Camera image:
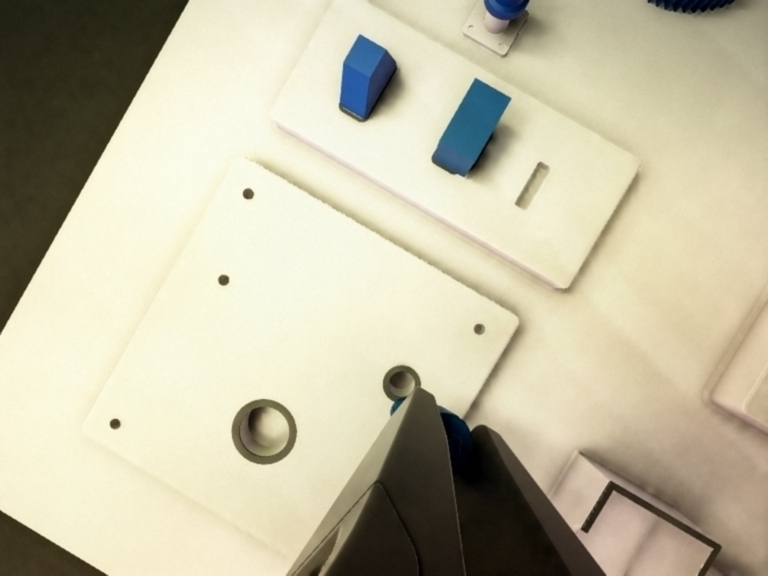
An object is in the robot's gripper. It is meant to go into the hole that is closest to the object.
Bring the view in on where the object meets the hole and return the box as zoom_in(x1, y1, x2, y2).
zoom_in(360, 360, 470, 470)
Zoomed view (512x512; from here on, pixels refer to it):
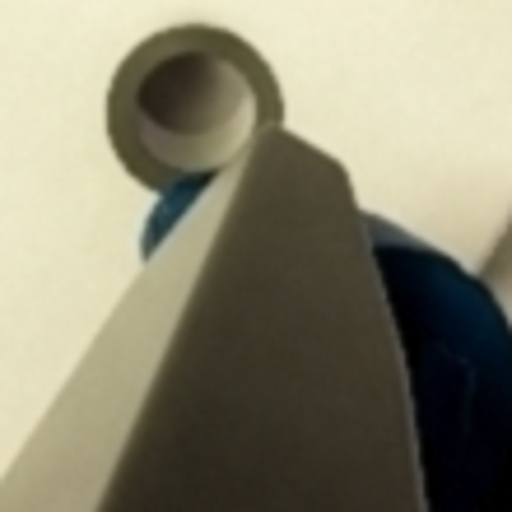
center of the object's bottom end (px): (206, 243)
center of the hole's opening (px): (194, 113)
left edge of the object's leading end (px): (137, 254)
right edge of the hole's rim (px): (255, 107)
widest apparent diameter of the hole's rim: 123 px
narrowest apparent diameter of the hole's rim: 121 px
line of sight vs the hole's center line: 15 degrees
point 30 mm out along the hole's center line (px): (210, 262)
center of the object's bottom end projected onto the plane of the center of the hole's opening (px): (193, 117)
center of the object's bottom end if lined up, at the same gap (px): (207, 238)
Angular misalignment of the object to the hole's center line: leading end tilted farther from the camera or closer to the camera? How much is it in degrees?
Hard to tell from this view: probably between 17 degrees closer and 19 degrees farther. A closer look or another angle would help.
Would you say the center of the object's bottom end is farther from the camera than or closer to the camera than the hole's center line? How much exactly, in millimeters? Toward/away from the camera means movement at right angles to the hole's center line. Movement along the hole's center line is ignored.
farther, 0.3 mm
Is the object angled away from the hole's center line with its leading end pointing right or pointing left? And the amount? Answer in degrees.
Can't tell exactly from this view: somewhere between 44 degrees left and 8 degrees left. I'd look again from closer, or from another side.
